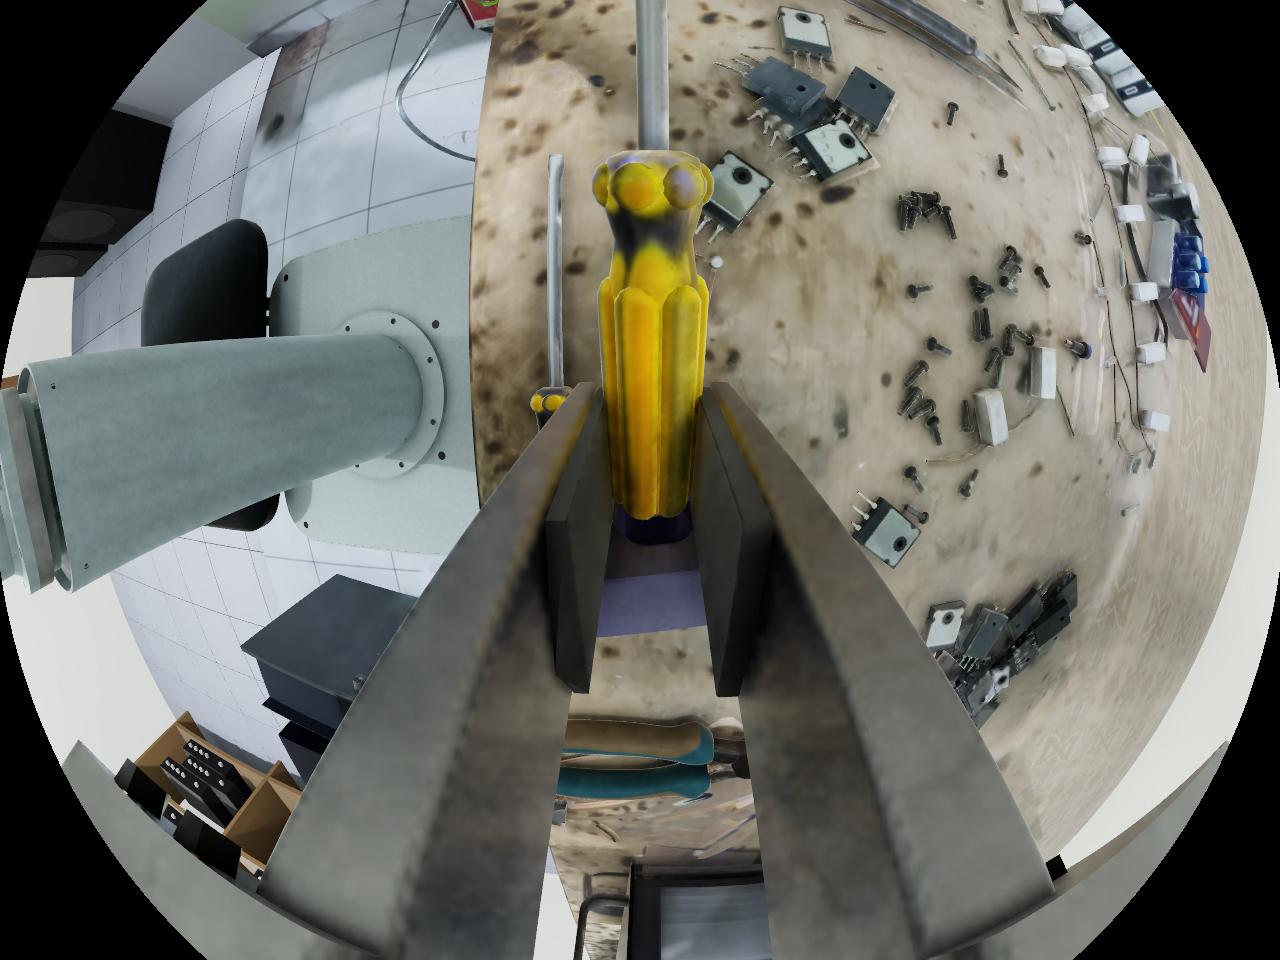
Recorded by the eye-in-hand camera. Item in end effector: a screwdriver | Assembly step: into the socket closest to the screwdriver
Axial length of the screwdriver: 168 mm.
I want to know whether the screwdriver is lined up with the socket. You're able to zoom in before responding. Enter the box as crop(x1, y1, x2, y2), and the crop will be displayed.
crop(420, 190, 870, 640)
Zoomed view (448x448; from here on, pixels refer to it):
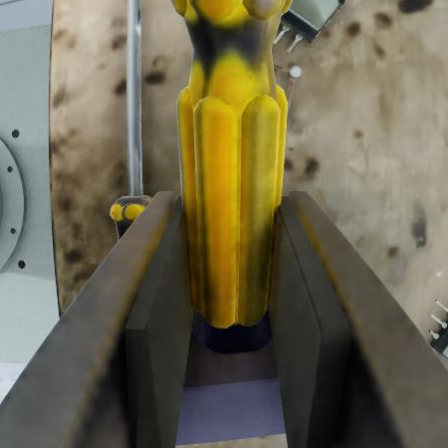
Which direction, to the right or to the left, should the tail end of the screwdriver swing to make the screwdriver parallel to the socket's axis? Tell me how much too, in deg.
1° left
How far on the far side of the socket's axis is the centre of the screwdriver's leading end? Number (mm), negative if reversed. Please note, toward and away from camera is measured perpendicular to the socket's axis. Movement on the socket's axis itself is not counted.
+1.7
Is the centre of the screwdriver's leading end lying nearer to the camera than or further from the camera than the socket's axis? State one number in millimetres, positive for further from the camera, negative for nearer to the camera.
+1.7
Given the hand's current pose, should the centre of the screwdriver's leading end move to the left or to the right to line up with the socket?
Right
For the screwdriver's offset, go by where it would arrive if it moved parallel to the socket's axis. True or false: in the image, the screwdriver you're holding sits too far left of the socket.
True
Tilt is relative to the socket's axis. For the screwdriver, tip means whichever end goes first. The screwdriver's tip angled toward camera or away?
away
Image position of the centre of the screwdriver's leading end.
[231, 307]
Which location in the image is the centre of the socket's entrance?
[234, 324]
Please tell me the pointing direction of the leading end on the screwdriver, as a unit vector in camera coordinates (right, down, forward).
[0.01, 0.76, 0.65]
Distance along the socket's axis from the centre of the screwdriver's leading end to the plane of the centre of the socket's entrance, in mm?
3.7 mm
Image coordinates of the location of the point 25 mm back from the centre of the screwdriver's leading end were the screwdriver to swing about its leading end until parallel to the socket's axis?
[229, 206]
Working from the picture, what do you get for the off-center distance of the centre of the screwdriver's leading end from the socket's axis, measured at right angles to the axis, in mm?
1.8
